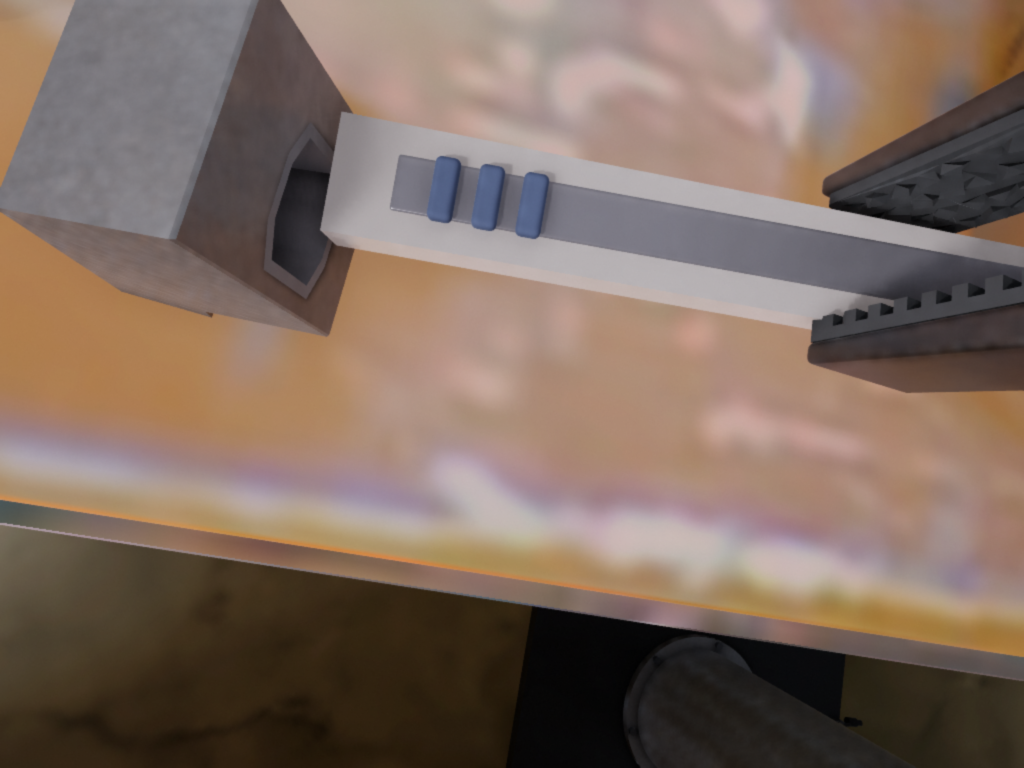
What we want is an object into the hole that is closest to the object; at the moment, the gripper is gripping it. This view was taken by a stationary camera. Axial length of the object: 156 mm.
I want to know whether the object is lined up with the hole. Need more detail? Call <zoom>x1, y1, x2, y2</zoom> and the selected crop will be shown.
<zoom>170, 0, 740, 570</zoom>
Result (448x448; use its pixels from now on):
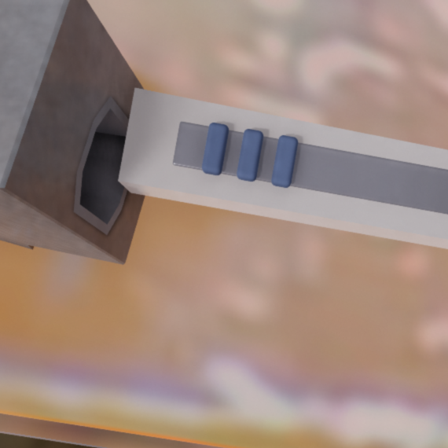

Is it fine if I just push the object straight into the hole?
Not yet. Tilt the object's tail end 12° closer to the camera, pivoting on its leading end. Move the object 6.0 mm down in the image and 1.8 mm closer to the camera. Then slide it straight in.

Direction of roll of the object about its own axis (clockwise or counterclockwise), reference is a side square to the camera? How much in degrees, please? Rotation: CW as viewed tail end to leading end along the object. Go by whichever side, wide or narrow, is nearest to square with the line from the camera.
clockwise, 16°
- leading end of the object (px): [132, 142]
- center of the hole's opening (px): [108, 168]
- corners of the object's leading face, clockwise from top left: [134, 87], [146, 108], [130, 192], [118, 180]
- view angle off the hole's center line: 59°
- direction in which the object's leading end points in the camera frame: [-0.99, -0.17, -0.02]
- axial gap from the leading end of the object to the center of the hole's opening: 4.0 mm
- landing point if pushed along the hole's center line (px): [115, 140]
